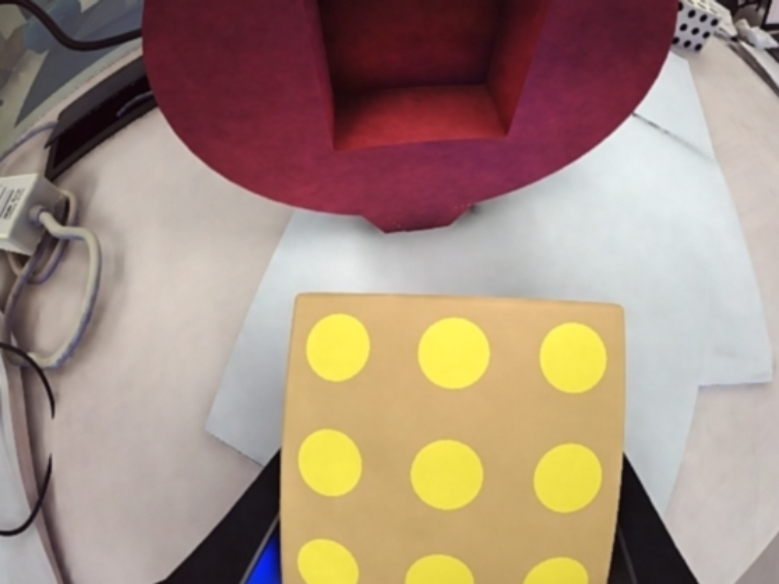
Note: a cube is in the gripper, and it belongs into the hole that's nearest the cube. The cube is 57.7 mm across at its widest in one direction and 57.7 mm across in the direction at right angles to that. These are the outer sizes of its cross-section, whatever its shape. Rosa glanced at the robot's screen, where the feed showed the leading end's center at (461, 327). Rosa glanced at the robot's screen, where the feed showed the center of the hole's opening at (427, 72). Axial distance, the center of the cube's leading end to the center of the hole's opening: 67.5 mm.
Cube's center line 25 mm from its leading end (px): (455, 435)
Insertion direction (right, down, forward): [-0.17, -0.96, 0.24]
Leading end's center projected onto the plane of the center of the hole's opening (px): (418, 121)
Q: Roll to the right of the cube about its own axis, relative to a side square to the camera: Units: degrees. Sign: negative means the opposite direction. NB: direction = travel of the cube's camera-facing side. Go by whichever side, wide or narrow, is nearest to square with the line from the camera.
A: -2
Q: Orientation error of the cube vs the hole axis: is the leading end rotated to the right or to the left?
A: Right
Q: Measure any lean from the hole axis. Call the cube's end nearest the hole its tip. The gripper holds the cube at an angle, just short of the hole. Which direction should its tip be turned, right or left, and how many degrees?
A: Left, 13 degrees
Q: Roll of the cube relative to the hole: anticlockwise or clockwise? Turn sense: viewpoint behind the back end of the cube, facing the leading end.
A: Anticlockwise
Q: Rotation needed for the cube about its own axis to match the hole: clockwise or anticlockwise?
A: Clockwise
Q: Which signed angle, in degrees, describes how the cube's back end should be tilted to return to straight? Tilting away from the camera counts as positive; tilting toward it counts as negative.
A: -2°
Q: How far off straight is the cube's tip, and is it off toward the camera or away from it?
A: 2°, toward the camera
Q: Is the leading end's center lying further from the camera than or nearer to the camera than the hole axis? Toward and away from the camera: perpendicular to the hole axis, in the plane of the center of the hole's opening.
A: Further
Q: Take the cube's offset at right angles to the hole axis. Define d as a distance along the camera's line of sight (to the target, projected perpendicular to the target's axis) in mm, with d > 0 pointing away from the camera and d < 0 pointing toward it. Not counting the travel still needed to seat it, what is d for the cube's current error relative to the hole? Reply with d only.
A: 19
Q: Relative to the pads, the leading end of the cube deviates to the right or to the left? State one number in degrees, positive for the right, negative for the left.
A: 0
